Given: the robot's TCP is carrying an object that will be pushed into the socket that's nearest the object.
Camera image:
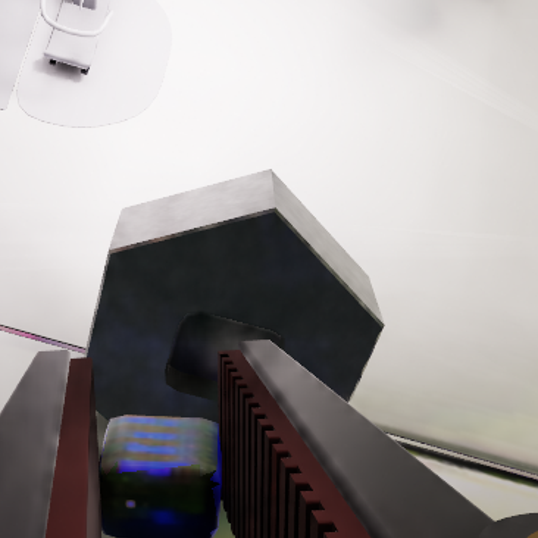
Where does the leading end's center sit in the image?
[164, 451]
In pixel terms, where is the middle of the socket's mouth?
[223, 361]
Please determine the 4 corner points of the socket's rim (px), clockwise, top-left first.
[183, 306], [291, 335], [261, 413], [160, 386]
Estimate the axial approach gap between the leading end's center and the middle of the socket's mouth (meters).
0.044
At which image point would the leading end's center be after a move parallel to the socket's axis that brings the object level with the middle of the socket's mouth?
[179, 325]
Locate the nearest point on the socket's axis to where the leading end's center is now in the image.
[221, 494]
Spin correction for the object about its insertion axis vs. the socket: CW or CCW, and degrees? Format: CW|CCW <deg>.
CW 14
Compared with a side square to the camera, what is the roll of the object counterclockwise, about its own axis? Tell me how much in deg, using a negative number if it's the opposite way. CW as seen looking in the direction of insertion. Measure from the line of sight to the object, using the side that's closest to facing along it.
5
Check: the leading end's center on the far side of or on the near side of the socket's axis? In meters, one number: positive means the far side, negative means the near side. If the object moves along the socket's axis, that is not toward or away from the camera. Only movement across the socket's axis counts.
-0.007
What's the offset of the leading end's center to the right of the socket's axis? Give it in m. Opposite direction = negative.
-0.009
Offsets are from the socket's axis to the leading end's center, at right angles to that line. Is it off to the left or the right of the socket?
left
